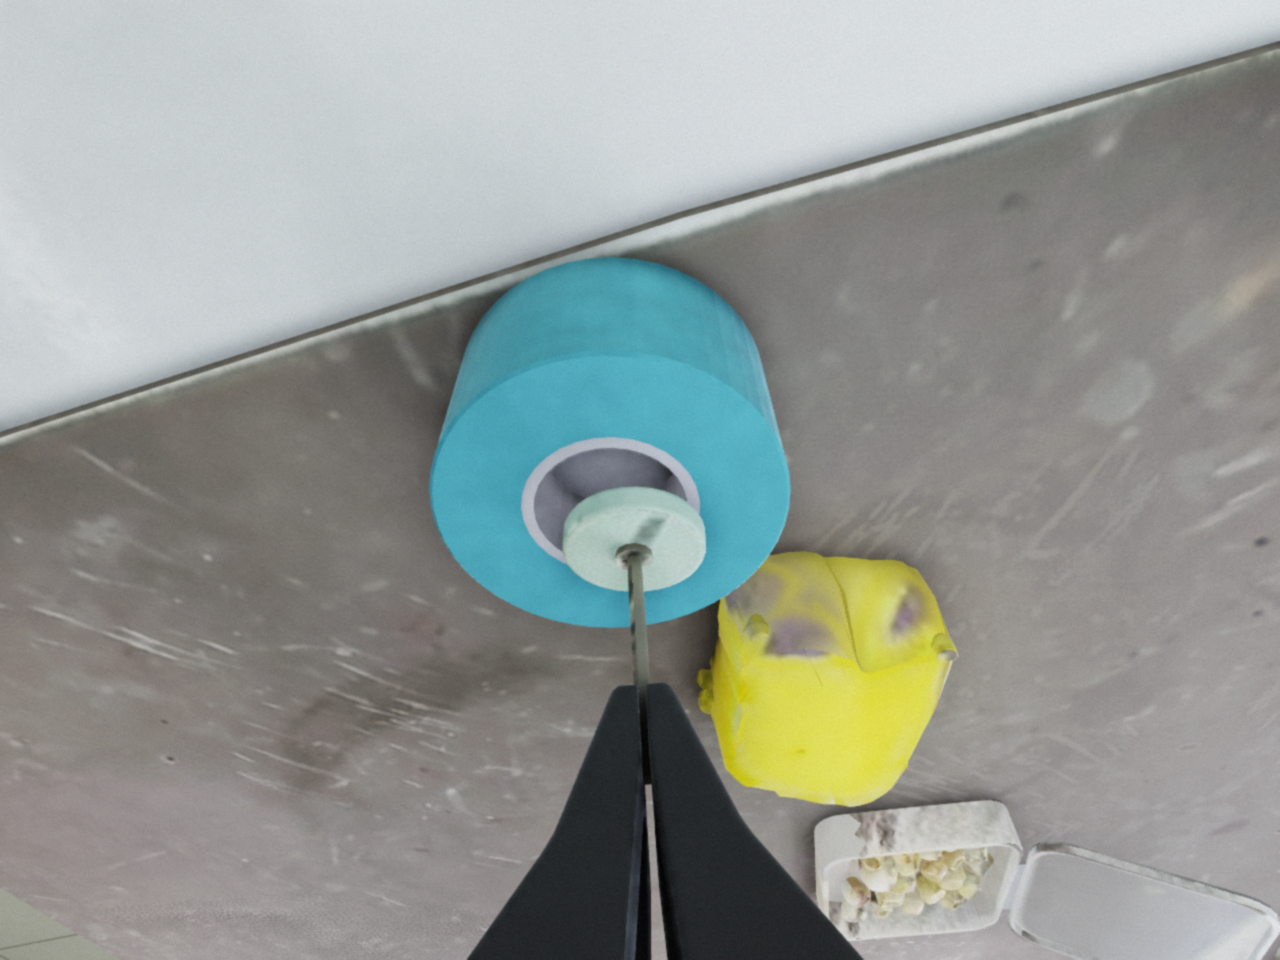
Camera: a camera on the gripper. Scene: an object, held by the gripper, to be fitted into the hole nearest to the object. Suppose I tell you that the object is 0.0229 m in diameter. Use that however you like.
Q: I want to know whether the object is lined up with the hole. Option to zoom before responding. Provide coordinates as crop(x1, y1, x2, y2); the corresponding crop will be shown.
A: crop(480, 460, 820, 800)
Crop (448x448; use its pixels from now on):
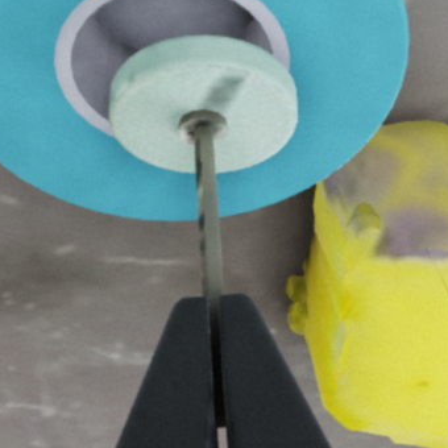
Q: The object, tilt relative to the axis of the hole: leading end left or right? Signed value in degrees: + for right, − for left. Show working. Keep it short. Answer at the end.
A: Leading end at (203, 92)
20 mm back along its center line: (202, 235)
If it were straight, that would be at (205, 215)
The difference has a component of 1.9 px left
At about 9.05 px/mm, that's 1.9 / 9.05 = 0.2 mm
Its tail end leans asin(0.2 / 20) = 1° that way, so its leading end points right
Answer: 1
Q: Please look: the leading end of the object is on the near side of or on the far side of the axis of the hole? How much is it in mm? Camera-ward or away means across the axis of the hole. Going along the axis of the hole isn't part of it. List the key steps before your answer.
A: Leading end at (203, 92), hole at (172, 65)
Gap along the axis ≈ 2.8 mm
Pushed straight in, it lands at (203, 77)
Its miss has a component of 11.6 px to the far side
Scale that way ≈ 6.04 px/mm
Offset = 11.6 / 6.04 = 1.9 mm
Answer: 1.9 mm to the far side
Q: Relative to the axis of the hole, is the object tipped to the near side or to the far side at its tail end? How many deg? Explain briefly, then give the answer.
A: If it were straight, the object would be seen about 42° from end-on
It's seen about 53° from end-on
Its tail end leans 53 - 42 = 11° to the far side, so its leading end points to the near side
Answer: 11° to the far side
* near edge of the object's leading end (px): (204, 32)
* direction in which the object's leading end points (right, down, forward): [0.00, -0.76, 0.65]
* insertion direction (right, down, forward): [-0.02, -0.62, 0.78]
